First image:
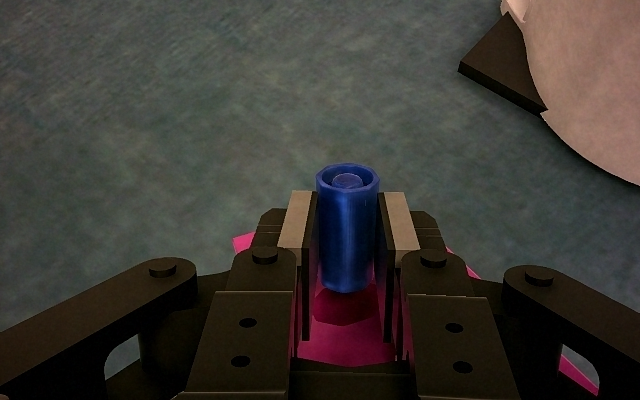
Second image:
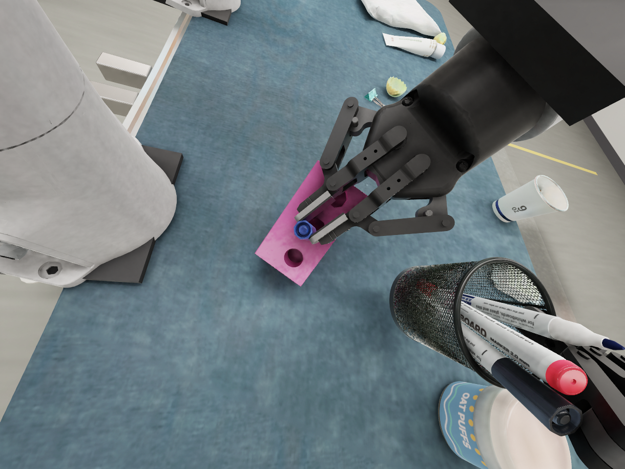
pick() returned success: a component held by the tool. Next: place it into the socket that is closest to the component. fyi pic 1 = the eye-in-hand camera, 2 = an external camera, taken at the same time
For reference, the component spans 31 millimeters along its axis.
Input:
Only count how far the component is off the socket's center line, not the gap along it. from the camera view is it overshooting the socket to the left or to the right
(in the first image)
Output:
to the right
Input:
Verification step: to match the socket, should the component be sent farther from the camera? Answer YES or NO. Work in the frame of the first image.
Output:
NO
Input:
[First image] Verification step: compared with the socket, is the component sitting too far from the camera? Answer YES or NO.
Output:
YES
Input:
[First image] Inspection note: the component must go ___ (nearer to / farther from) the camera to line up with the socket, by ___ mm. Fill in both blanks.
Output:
Nearer to, 7 mm
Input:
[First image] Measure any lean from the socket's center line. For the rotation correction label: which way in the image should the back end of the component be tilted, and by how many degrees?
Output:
Left, 10°
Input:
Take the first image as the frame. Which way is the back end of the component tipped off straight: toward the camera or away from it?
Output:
The back end is tipped toward the camera.
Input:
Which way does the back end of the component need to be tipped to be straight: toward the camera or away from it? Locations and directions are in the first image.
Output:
The back end needs to be tipped away from the camera.
